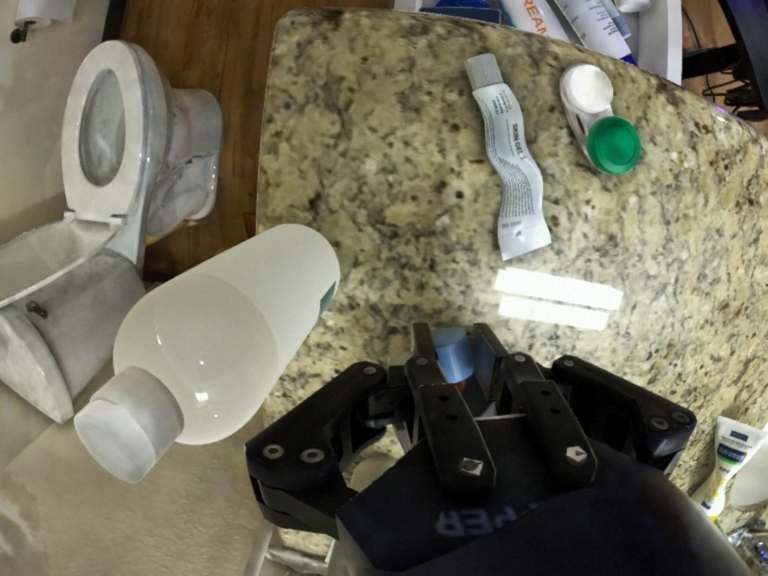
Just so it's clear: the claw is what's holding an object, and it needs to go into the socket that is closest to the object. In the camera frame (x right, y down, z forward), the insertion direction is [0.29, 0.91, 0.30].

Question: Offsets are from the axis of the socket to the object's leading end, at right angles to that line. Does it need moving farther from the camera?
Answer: Yes.

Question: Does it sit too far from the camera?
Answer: No.

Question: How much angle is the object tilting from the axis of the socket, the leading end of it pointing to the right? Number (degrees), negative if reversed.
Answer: 0
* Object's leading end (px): (454, 371)
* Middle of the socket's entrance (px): (443, 386)
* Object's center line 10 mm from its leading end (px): (449, 354)
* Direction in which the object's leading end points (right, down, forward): [0.29, 0.92, 0.24]

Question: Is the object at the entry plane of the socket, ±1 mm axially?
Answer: No
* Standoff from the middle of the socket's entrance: 9.0 mm
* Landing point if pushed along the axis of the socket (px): (457, 386)
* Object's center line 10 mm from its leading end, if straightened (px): (450, 354)
